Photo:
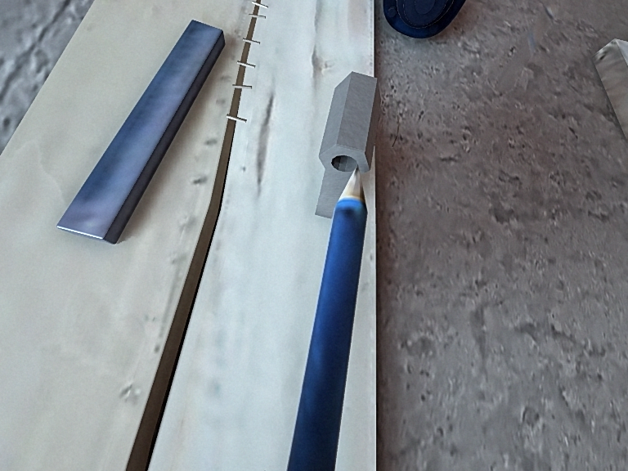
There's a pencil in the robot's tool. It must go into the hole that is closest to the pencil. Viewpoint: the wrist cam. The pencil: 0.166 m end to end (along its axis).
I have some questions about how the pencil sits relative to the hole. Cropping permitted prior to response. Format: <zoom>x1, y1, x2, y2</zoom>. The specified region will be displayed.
<zoom>280, 120, 440, 280</zoom>
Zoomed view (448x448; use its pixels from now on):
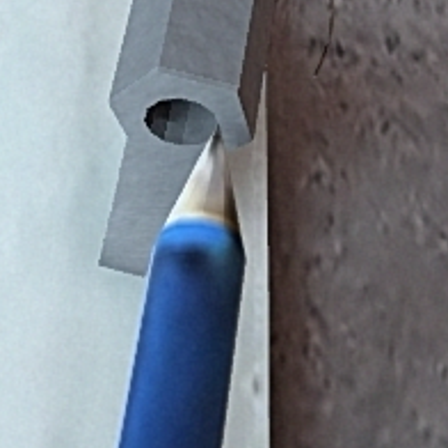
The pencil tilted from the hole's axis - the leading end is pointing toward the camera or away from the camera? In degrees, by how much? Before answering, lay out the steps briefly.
If it were straight, the pencil would be seen about 53° from end-on
It's seen about 52° from end-on
Its rear end leans 53 - 52 = 1° toward the camera, so its leading end points away from the camera
Answer: away, 1°
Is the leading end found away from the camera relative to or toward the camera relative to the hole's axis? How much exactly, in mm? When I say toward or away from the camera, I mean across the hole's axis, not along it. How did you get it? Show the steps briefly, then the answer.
Leading end at [219, 123], hole at [180, 123]
Gap along the axis ≈ 1.4 mm
Pushed straight in, it lands at [221, 111]
Its miss has a component of 17.9 px toward the camera
Scale that way ≈ 6.06 px/mm
Offset = 17.9 / 6.06 = 3.0 mm
Answer: toward, 3.0 mm
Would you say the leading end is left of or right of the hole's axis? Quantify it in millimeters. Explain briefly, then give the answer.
Leading end at [219, 123], hole at [180, 123]
Gap along the axis ≈ 1.4 mm
Pushed straight in, it lands at [221, 111]
Its miss has a component of 37.4 px right
Scale that way ≈ 9.6 px/mm
Offset = 37.4 / 9.6 = 3.9 mm
Answer: right, 3.9 mm
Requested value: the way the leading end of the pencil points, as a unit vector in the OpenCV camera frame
[0.19, -0.92, 0.34]
